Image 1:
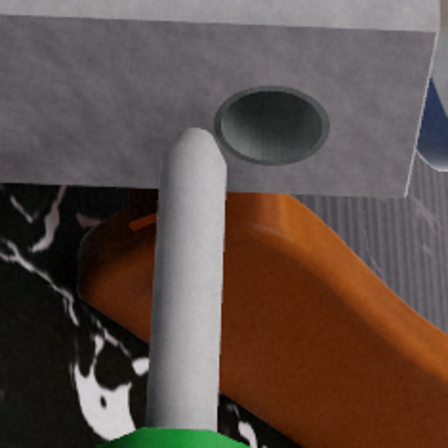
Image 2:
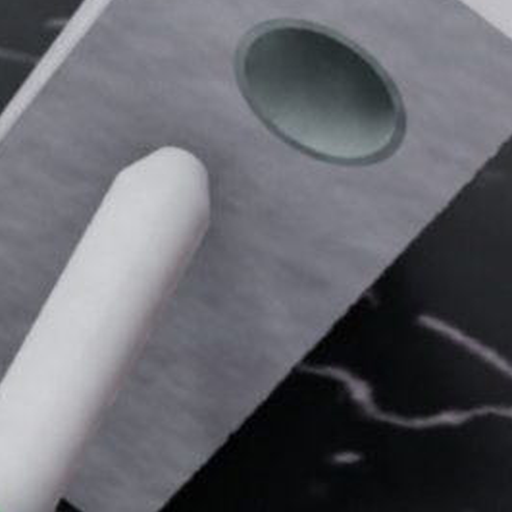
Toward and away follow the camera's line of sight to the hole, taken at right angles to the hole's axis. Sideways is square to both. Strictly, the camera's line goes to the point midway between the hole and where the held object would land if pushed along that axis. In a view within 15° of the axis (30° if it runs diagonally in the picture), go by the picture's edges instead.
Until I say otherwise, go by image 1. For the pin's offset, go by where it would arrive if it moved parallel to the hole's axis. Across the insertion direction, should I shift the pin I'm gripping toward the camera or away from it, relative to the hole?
I should shift it away from the camera.

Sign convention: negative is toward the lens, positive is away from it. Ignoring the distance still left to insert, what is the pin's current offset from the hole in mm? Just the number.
-5

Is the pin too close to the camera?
Yes.

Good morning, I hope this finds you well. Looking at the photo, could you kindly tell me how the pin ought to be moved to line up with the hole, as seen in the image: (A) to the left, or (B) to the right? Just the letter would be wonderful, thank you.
B

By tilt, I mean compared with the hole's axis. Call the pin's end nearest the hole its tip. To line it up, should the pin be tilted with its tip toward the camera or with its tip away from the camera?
Tilt it 5° with its tip away from the camera.

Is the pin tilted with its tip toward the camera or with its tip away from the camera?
It's tilted 5° with its tip toward the camera.
